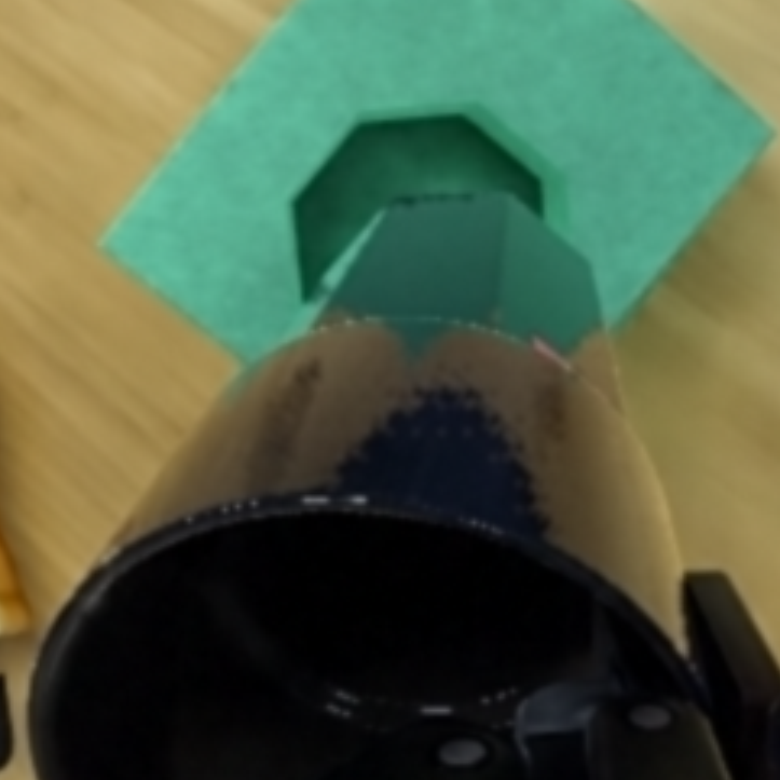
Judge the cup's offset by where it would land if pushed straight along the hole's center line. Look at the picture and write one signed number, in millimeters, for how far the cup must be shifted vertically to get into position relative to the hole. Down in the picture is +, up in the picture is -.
-13.2 mm

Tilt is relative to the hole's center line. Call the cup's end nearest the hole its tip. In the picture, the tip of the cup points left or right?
right

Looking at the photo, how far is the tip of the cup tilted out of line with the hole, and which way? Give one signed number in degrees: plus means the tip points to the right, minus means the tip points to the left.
9°

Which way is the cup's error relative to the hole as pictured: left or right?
Right

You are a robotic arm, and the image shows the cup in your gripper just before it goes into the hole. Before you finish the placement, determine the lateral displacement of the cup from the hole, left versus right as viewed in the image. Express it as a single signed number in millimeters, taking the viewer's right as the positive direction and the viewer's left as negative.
+4.0 mm

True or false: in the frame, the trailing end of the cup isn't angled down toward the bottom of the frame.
False

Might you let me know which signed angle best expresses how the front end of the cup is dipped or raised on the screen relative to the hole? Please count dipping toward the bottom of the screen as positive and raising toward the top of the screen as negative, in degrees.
-18°

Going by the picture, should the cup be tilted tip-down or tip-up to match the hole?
tip-down
